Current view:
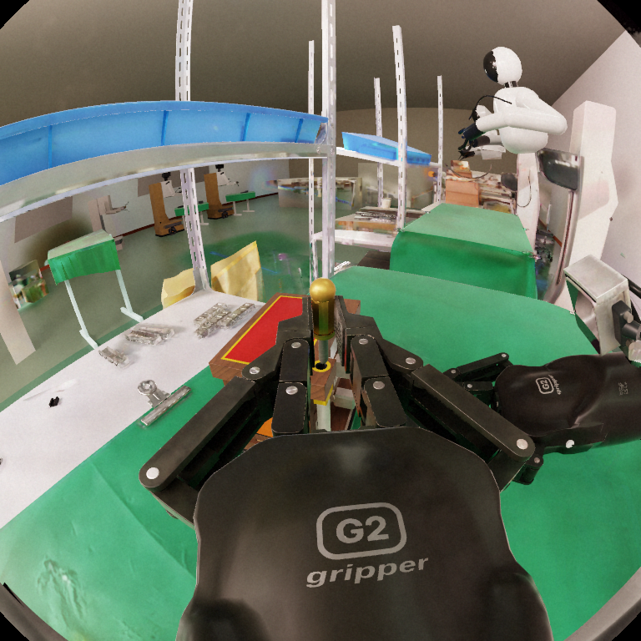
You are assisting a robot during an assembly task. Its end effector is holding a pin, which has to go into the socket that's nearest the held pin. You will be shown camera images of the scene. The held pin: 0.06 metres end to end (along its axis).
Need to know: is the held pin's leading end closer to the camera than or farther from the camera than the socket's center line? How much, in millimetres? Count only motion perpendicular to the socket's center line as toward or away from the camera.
7 mm closer

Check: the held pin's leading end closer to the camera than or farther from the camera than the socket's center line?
Closer

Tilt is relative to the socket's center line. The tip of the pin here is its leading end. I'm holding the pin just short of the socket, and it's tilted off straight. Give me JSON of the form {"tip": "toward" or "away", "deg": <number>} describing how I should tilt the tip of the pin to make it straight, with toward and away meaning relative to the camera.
{"tip": "toward", "deg": 8}

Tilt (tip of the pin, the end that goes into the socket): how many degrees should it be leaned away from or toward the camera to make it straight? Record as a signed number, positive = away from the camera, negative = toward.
-8°

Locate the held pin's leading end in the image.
(323, 361)

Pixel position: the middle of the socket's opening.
(321, 365)

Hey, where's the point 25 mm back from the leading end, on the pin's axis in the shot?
(323, 331)

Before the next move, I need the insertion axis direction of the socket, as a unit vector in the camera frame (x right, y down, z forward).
[0.04, 0.87, 0.50]

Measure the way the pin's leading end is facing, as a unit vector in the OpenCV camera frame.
[0.02, 0.79, 0.61]

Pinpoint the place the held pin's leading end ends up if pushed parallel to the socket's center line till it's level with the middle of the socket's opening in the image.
(323, 372)

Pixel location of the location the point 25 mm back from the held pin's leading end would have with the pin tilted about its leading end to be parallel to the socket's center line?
(322, 328)
